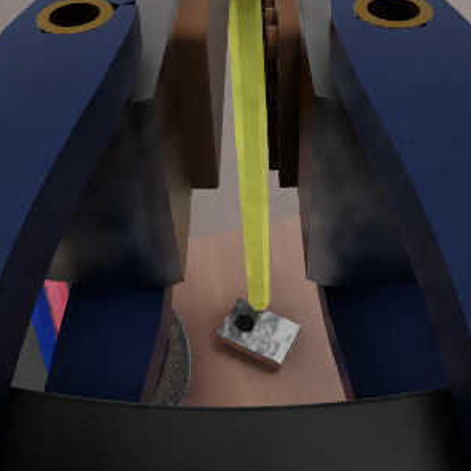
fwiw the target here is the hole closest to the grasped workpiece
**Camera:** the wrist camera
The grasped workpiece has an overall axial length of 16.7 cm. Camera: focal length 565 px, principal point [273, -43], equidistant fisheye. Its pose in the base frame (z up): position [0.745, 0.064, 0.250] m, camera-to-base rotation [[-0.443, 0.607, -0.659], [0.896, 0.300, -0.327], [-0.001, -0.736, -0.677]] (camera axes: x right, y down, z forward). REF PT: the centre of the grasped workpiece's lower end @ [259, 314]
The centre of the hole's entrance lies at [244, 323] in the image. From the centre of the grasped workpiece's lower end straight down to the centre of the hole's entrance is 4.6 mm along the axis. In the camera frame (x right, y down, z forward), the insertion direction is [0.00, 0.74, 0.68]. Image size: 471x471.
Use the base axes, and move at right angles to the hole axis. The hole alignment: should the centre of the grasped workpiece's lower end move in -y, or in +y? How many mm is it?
-y, 4.1 mm
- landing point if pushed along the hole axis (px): [260, 316]
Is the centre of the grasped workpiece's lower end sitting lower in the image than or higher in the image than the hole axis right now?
higher
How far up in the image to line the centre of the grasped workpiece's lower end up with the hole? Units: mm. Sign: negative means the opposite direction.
-2.8
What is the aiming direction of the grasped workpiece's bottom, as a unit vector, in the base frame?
[0.19, 0.09, -0.98]
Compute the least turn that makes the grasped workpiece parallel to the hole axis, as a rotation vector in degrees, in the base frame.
[-5, 11, 0]
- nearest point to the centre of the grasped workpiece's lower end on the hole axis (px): [244, 321]
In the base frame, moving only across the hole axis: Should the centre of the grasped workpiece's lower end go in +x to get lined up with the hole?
yes
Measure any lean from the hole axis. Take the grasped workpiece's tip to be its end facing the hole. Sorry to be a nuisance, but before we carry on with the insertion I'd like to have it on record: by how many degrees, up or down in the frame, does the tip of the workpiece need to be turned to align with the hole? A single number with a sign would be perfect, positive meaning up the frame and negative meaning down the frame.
+12°
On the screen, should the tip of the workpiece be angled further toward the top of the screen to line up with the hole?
Yes
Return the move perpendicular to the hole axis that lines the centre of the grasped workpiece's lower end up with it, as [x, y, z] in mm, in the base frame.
[5.2, -4.1, 0.0]
